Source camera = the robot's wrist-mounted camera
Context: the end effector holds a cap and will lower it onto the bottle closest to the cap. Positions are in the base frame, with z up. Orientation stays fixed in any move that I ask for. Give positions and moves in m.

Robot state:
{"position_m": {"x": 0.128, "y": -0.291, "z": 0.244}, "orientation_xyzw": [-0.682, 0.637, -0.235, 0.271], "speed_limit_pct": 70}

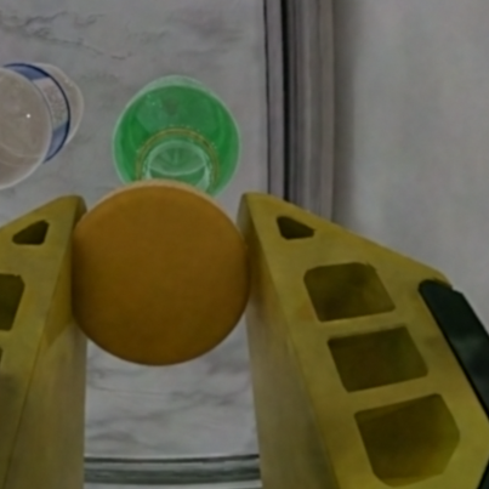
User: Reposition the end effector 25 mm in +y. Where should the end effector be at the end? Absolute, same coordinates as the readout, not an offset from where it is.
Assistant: {"x": 0.128, "y": -0.266, "z": 0.244}
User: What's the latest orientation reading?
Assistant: [-0.682, 0.637, -0.235, 0.271]
